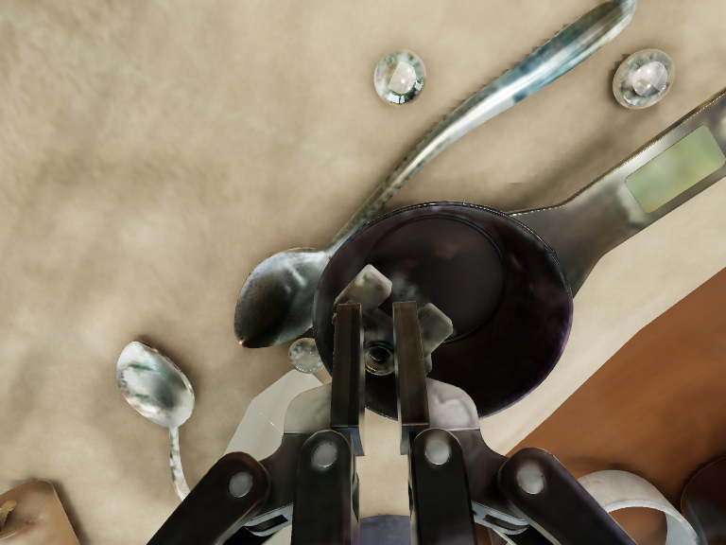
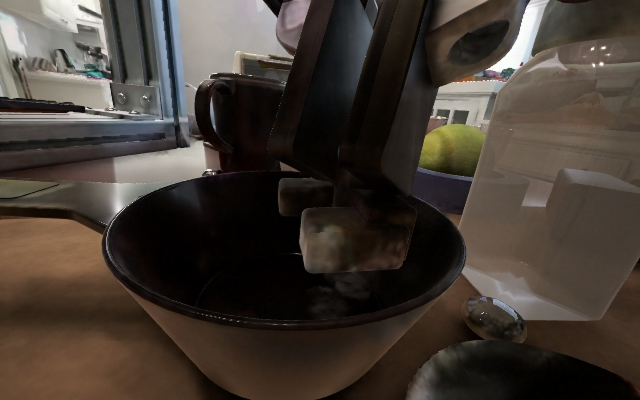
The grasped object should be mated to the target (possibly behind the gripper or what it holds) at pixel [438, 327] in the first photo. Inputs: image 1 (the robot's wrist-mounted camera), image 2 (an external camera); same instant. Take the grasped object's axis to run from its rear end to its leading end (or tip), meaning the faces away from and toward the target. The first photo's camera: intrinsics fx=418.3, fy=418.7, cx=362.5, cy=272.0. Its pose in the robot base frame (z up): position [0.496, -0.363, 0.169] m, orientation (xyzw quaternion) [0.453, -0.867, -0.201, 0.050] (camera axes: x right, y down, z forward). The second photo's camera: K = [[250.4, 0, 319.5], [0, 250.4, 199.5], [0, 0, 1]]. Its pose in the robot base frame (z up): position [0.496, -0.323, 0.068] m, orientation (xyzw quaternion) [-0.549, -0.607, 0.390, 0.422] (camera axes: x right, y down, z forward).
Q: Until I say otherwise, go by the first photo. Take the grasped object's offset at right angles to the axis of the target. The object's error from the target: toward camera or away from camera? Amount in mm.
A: Toward camera, 6.3 mm.
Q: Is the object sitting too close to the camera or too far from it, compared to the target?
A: Too close
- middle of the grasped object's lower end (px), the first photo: [395, 314]
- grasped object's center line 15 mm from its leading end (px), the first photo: [393, 337]
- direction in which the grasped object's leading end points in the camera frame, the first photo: [0.11, -0.40, 0.91]
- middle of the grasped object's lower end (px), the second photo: [329, 226]
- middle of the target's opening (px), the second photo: [297, 205]
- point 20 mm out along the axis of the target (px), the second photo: [301, 138]
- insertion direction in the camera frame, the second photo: [-0.08, 0.94, 0.34]
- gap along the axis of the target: 0.6 mm
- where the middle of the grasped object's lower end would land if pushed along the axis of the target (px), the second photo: [328, 228]
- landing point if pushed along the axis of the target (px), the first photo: [395, 313]
